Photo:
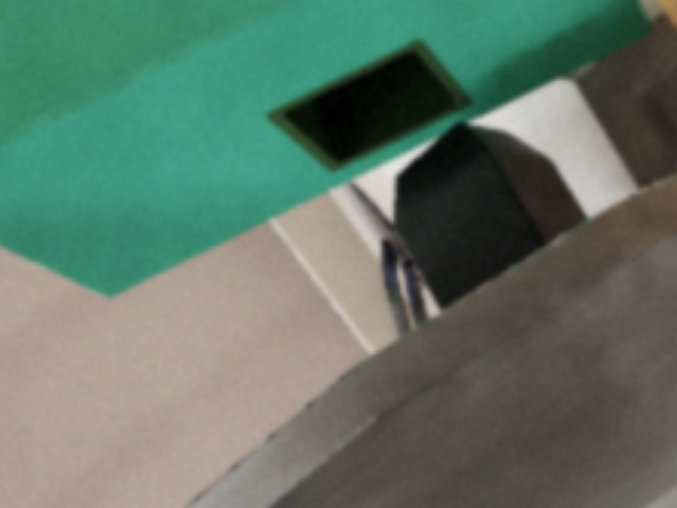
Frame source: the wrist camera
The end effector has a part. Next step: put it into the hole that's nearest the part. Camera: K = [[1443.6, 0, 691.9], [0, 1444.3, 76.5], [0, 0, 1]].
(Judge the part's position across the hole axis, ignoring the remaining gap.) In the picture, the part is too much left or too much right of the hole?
Too much right
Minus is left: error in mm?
4.1 mm
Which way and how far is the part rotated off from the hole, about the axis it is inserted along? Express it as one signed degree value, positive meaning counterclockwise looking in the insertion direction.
+19.1°
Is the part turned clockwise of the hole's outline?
No.
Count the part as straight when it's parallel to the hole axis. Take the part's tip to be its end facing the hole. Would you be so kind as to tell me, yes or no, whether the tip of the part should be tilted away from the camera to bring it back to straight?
Yes
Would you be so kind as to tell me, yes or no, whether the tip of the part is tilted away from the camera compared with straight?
No
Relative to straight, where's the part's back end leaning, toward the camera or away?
It's leaning away from the camera.
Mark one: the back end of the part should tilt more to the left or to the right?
left
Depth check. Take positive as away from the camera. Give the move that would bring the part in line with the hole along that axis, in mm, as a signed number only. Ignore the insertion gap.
-5.0
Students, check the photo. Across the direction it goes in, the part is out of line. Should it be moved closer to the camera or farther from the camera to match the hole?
Closer
